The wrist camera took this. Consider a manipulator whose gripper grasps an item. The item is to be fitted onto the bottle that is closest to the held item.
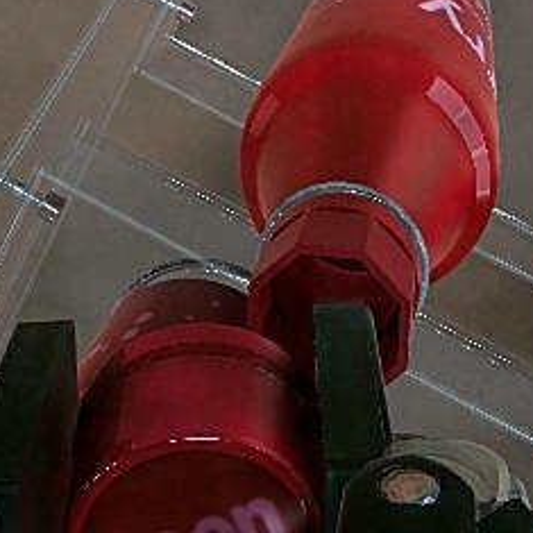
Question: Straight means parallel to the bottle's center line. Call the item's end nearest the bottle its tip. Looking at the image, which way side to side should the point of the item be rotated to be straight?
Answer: Right
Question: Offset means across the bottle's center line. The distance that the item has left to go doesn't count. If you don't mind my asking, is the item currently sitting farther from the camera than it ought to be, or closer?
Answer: farther
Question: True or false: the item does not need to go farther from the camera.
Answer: True
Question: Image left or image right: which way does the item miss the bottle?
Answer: Image left
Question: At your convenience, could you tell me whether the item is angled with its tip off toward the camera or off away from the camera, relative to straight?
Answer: Toward
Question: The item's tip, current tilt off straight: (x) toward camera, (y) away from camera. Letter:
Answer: x
